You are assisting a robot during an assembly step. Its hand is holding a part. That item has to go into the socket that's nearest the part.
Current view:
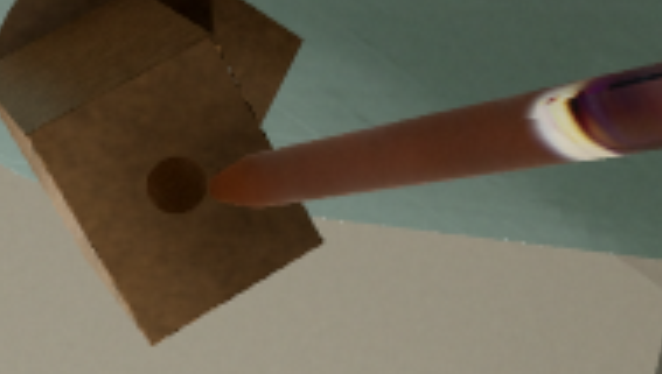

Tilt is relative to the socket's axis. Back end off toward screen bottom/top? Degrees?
Toward screen top, 15°
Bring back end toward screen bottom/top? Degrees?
Toward screen bottom, 15°
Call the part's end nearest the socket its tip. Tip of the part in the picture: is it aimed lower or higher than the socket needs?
lower
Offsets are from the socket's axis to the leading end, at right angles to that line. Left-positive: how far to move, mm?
4.0 mm
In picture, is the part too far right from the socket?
Yes
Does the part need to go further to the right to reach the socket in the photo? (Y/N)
N
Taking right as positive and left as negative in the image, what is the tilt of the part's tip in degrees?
-6°
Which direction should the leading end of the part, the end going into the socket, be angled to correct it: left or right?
right
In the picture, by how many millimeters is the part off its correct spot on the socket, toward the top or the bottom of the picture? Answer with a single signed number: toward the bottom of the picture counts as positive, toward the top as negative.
-1.0 mm
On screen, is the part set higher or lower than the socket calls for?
higher
